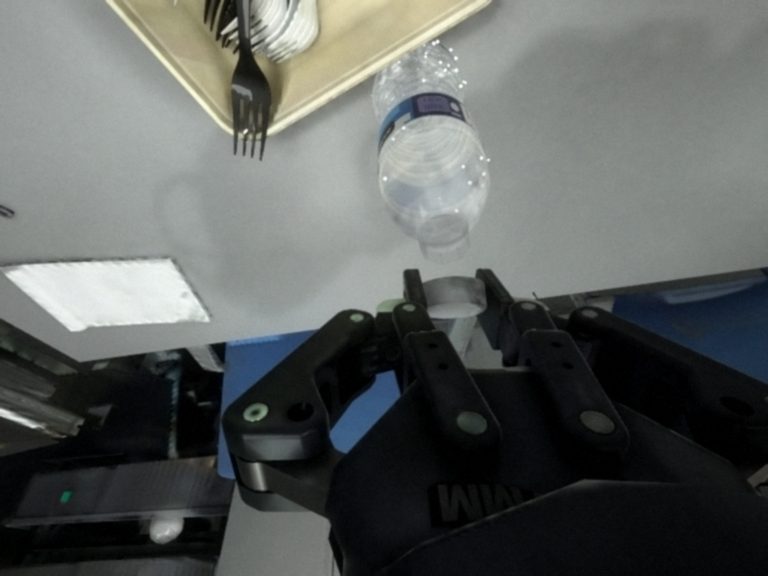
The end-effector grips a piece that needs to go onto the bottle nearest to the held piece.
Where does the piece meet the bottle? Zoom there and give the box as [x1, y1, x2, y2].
[380, 210, 510, 340]
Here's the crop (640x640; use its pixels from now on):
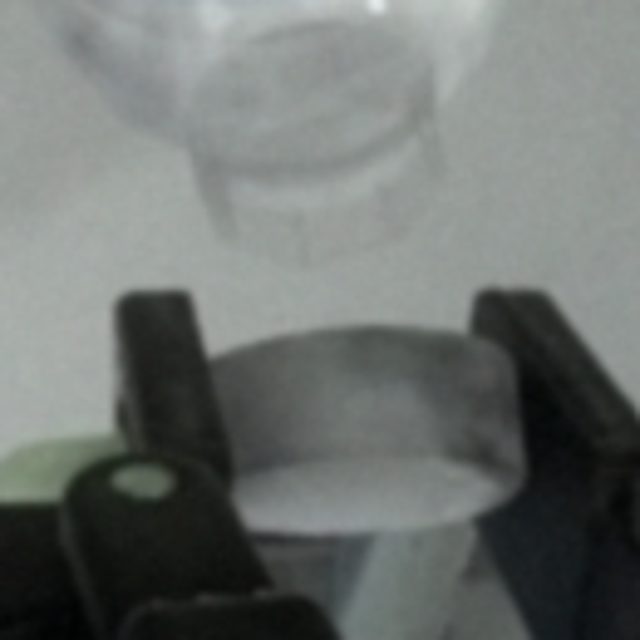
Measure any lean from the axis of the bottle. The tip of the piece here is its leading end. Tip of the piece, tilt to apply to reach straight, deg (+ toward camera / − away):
-23°
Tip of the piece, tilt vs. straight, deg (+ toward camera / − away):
23°
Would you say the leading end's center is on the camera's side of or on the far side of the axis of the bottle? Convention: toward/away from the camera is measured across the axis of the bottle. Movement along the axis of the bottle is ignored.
far side
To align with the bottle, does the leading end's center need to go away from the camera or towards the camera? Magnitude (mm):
towards, 4.5 mm
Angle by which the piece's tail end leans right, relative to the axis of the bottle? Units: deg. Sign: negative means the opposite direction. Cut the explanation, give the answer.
-5
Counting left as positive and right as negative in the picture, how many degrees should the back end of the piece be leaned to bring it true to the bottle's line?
-5°
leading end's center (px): [345, 373]
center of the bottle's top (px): [322, 181]
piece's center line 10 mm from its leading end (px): [353, 481]
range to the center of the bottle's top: 17.3 cm
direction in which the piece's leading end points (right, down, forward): [-0.02, -0.96, 0.29]
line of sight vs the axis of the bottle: 45 degrees
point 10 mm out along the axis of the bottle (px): [336, 257]
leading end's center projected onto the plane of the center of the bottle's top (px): [316, 216]
